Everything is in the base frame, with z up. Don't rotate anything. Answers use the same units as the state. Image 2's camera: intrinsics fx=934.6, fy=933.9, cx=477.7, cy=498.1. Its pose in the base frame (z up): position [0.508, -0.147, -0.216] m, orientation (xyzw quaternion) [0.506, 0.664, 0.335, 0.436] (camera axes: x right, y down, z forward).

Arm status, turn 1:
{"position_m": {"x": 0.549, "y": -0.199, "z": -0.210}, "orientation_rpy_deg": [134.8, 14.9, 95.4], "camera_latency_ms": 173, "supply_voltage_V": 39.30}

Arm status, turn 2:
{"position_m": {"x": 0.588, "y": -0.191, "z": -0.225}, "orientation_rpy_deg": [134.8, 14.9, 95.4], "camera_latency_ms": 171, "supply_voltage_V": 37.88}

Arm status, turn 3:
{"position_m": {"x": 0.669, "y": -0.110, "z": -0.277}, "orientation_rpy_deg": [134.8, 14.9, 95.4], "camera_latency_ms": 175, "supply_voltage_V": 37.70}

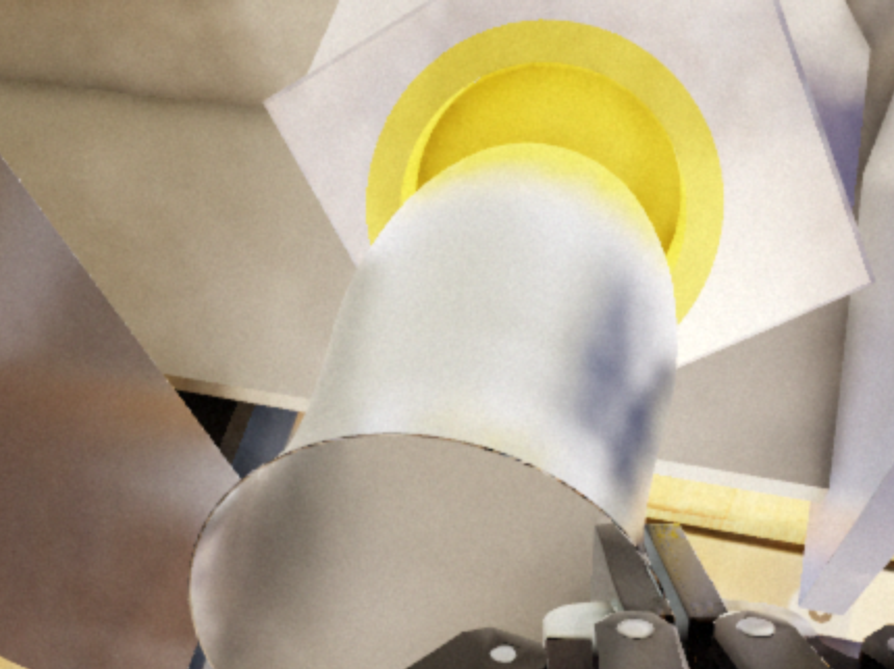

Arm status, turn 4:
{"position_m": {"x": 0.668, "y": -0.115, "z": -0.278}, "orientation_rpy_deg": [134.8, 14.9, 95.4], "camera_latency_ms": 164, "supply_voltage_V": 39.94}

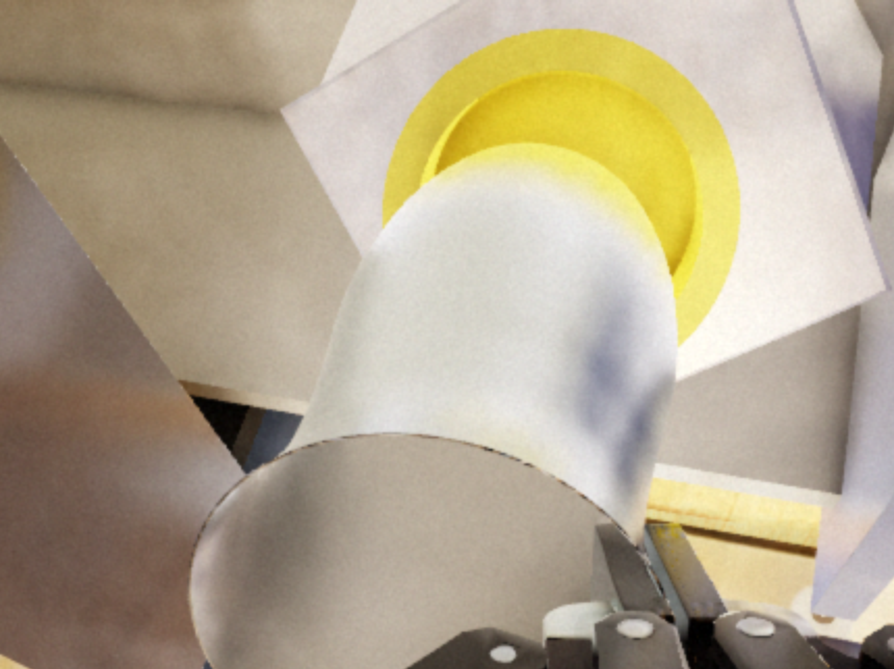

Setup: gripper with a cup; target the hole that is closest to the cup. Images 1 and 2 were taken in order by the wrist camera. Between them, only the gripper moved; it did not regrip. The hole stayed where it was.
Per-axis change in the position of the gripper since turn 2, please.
{"x": 0.080, "y": 0.076, "z": -0.053}

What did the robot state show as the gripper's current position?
{"x": 0.668, "y": -0.115, "z": -0.278}
